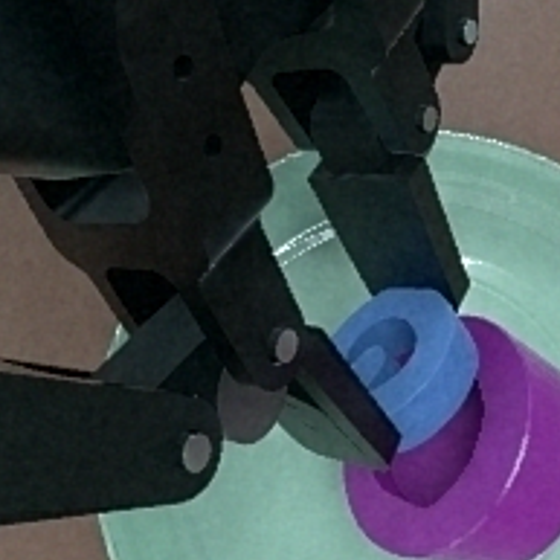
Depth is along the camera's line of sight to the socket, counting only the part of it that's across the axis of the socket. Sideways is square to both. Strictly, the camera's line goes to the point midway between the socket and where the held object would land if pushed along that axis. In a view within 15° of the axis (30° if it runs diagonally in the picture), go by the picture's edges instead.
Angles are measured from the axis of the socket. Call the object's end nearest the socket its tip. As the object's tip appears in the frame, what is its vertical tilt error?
Tip tilted down

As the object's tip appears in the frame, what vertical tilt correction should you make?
Tip tilted up

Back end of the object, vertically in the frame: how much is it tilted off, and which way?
14°, up

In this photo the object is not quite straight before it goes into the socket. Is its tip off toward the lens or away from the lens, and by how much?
Away from the lens, 6°

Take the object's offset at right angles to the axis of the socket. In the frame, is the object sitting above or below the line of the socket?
Above
